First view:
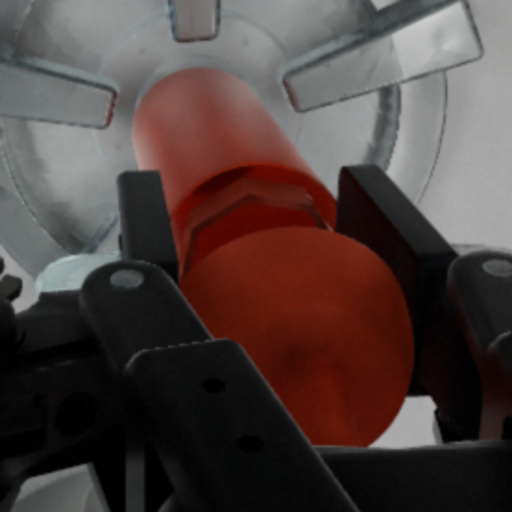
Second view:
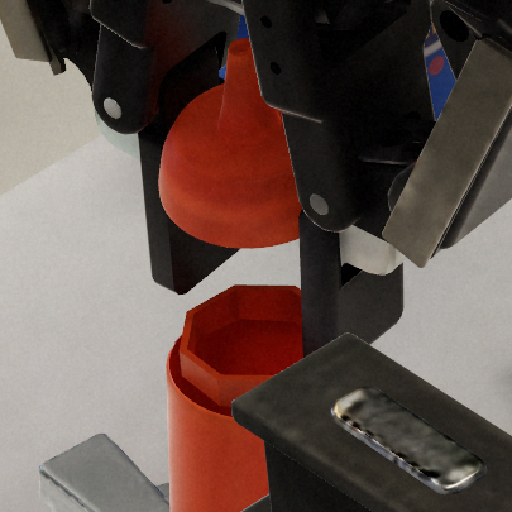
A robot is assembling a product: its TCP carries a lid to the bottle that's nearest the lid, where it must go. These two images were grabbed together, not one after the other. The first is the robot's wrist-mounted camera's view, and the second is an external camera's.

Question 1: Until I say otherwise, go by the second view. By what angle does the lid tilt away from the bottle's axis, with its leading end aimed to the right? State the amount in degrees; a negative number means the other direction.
3
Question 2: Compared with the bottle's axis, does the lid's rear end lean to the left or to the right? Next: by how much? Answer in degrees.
Left, 3°
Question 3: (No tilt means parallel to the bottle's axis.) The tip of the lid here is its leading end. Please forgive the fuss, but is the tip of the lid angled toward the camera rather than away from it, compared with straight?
No
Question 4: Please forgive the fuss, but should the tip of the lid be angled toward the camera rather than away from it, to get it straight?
Yes
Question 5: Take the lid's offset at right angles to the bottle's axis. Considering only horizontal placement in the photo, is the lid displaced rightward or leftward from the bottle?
It's displaced rightward.
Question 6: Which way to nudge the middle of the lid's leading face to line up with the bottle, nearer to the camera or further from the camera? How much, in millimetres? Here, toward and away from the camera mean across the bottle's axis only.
Nearer, 5.8 mm
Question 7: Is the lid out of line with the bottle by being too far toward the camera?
No
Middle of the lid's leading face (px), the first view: (282, 331)
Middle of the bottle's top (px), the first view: (263, 270)
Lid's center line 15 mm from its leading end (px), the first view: (306, 404)
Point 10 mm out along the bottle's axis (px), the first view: (272, 299)
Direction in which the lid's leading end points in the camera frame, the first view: [-0.03, -0.38, 0.92]
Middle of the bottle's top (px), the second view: (257, 332)
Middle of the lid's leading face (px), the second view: (257, 181)
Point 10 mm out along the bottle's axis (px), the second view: (252, 289)
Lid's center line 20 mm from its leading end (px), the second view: (242, 99)
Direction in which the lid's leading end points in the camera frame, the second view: [0.11, 0.69, 0.72]
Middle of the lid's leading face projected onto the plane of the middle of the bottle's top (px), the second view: (269, 311)
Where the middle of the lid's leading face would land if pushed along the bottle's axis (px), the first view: (252, 239)
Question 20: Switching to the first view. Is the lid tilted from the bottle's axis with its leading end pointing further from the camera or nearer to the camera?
Nearer
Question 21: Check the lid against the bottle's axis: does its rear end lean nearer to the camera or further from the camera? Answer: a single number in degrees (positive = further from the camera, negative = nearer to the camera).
7
